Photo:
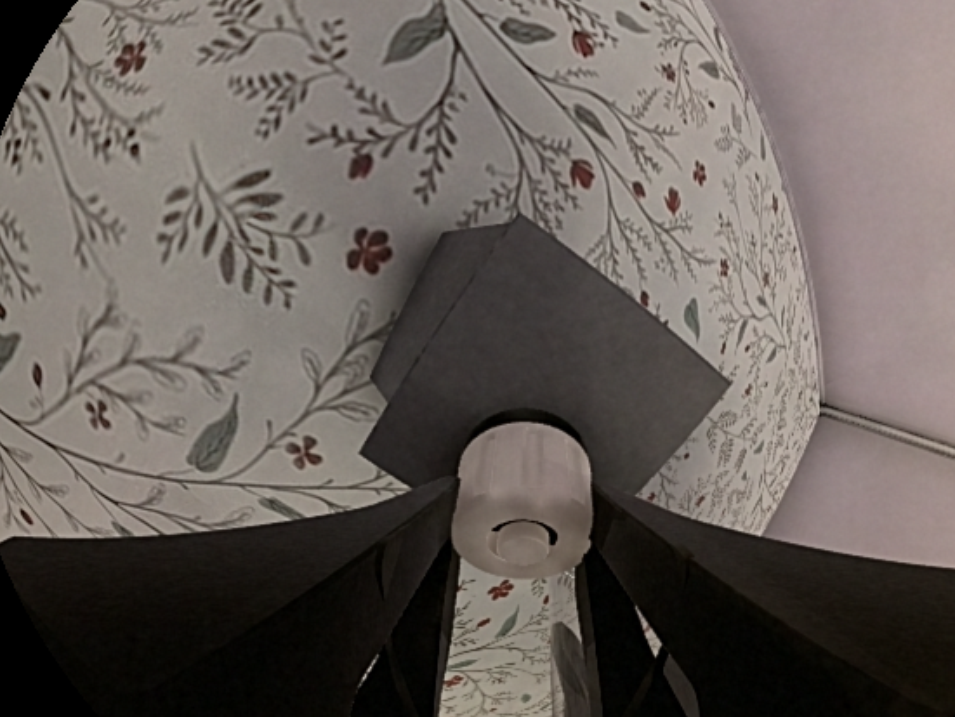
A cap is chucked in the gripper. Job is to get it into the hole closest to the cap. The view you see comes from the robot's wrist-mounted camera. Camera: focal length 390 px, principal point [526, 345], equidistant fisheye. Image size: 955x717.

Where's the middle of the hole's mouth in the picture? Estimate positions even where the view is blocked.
[524, 466]
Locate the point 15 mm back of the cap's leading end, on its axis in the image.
[523, 527]
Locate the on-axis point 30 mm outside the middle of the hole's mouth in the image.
[526, 562]
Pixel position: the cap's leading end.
[524, 474]
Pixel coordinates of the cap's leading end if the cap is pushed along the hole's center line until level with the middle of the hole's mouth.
[524, 467]
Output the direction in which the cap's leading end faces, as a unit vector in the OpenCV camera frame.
[0.01, -0.40, 0.92]
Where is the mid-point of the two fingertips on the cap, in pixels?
[520, 510]
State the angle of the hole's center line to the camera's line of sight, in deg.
32
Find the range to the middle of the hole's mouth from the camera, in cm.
8.8 cm
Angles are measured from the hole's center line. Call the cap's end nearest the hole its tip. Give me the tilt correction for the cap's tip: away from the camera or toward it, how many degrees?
Away from the camera, 9°
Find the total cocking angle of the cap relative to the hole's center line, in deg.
9
